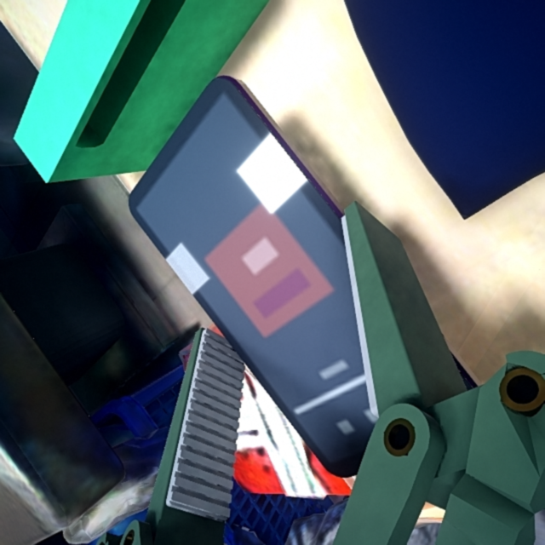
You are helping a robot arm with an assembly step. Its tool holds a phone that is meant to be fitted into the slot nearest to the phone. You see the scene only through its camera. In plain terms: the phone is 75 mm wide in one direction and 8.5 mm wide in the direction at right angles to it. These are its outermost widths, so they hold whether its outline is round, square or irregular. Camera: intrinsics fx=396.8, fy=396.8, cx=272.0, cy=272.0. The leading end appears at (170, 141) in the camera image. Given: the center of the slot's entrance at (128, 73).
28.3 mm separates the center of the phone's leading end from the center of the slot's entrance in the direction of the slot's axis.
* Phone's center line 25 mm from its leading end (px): (208, 191)
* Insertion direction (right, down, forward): [-0.60, -0.80, 0.05]
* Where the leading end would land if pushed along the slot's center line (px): (127, 86)

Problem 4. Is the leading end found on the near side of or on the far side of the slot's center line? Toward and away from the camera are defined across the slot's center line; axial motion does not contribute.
Far side

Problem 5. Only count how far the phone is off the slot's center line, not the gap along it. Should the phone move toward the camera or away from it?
toward

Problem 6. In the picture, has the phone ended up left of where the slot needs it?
Yes

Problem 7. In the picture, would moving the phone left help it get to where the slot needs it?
No

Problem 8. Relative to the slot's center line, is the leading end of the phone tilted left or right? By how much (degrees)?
Left, 1°

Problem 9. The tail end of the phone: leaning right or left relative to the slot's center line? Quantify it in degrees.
Right, 1°

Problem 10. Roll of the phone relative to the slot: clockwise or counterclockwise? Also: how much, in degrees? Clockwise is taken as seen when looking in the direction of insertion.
Clockwise, 1°

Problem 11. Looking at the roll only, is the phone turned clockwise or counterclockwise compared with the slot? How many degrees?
Clockwise, 1°

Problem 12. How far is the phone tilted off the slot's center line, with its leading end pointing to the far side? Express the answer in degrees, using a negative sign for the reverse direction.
-1
